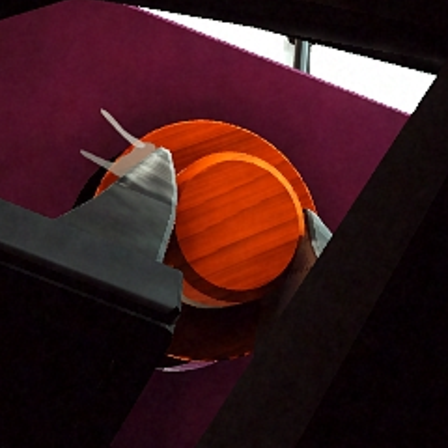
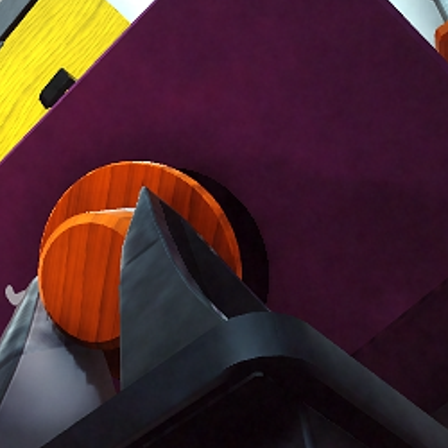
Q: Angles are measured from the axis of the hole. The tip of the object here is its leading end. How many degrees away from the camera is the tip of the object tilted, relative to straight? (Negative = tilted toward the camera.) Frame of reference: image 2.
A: -5°

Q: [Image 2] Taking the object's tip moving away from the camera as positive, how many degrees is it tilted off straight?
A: -5°

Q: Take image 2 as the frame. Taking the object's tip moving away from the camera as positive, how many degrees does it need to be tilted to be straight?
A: 5°

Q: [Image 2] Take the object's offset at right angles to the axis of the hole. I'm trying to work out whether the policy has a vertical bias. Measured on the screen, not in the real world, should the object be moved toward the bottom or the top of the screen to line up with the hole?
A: Bottom

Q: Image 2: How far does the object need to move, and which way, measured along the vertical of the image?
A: 1 mm toward the bottom
